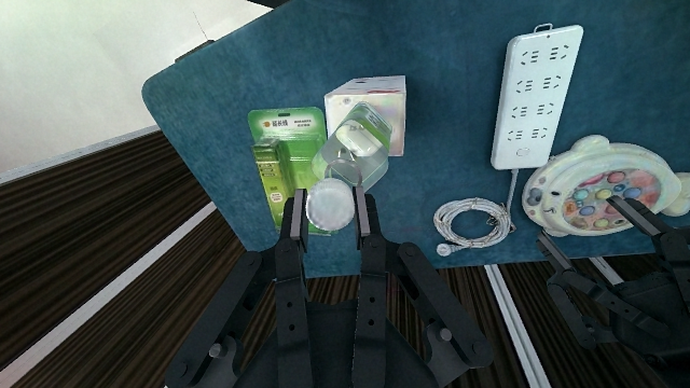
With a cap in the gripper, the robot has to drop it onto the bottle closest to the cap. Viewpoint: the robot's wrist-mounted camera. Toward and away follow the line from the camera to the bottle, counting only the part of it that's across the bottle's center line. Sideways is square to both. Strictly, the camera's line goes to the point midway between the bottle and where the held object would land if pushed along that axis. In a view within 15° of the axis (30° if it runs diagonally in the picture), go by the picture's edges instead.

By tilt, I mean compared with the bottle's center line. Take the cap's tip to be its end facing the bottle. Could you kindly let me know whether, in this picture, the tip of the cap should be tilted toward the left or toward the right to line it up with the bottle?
The tip should be tilted toward the right.

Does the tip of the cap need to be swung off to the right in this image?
Yes.

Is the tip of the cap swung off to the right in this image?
No.

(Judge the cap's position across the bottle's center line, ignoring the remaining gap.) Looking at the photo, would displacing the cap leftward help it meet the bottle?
No

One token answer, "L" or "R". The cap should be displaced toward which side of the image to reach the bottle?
R

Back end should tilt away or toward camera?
away
